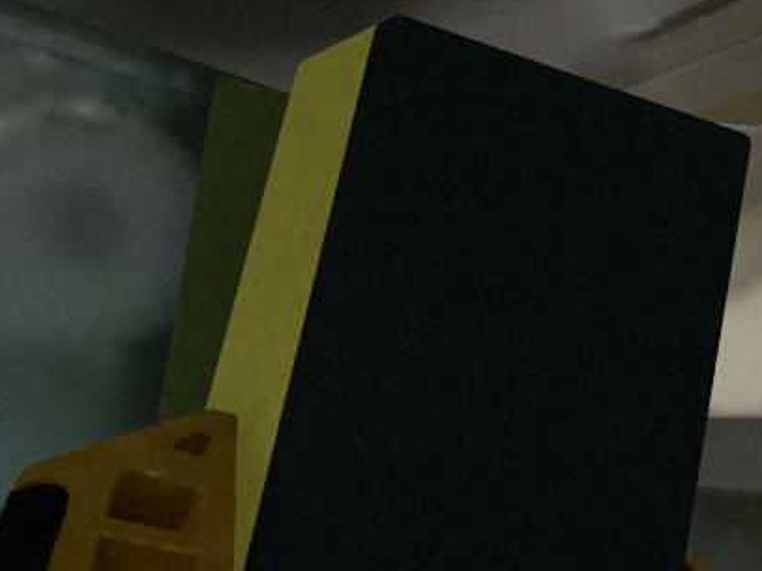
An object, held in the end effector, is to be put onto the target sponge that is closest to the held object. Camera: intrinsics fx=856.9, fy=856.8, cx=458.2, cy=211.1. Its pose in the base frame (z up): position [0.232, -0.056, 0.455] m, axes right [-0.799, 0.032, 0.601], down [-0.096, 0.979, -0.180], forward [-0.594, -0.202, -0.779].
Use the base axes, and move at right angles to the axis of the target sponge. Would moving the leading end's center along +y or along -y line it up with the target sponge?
-y
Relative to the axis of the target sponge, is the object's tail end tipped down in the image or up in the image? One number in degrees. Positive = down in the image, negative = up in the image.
-1
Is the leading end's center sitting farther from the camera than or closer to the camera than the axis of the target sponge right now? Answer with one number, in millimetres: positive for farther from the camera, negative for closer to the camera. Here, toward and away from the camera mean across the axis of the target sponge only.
-5
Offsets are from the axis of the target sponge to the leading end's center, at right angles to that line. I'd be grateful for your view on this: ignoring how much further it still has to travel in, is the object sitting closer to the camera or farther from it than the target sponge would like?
closer
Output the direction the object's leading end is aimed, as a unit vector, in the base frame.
[-0.17, 0.01, -0.98]
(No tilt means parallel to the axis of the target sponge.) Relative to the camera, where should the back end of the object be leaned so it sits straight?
Away from the camera
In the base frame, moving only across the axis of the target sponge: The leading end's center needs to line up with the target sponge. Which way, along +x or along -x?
-x
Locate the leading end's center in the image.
[440, 354]
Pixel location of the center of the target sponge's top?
[346, 319]
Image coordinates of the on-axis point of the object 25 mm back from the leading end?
[508, 345]
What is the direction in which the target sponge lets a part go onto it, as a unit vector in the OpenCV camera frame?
[-0.60, 0.18, 0.78]
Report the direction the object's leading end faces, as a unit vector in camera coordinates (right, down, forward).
[-0.45, 0.20, 0.87]
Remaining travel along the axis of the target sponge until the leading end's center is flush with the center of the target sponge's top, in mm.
43 mm
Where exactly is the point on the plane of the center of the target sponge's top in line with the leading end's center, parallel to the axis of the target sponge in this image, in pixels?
[329, 363]
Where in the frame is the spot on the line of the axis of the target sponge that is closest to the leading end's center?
[457, 301]
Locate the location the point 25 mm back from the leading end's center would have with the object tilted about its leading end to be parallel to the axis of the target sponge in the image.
[530, 346]
